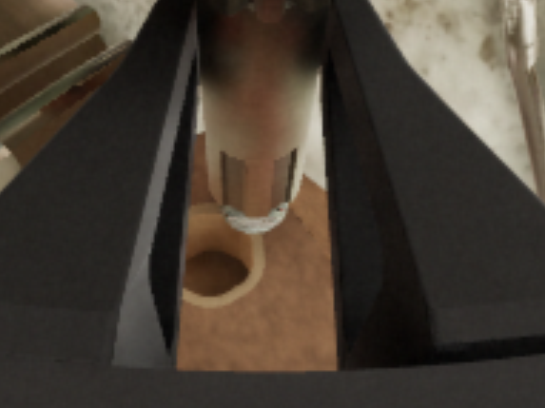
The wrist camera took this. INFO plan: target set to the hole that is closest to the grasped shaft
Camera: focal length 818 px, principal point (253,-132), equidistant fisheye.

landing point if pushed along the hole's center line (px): (252,217)
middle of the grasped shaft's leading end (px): (252,202)
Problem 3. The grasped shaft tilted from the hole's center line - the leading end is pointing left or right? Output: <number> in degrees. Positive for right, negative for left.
0
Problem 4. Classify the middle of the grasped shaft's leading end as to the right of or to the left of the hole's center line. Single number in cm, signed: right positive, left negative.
1.10
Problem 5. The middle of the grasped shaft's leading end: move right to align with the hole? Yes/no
no
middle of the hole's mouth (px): (209,254)
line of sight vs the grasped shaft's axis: 22 deg
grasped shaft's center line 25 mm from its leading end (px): (254,160)
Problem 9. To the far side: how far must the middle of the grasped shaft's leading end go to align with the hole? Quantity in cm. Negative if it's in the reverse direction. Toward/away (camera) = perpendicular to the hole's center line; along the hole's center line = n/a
-0.97
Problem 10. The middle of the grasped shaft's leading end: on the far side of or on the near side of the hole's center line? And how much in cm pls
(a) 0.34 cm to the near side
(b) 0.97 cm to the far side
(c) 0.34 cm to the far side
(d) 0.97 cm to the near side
b
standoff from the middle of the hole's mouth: 1.05 cm
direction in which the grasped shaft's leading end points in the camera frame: [-0.02, 0.71, 0.70]
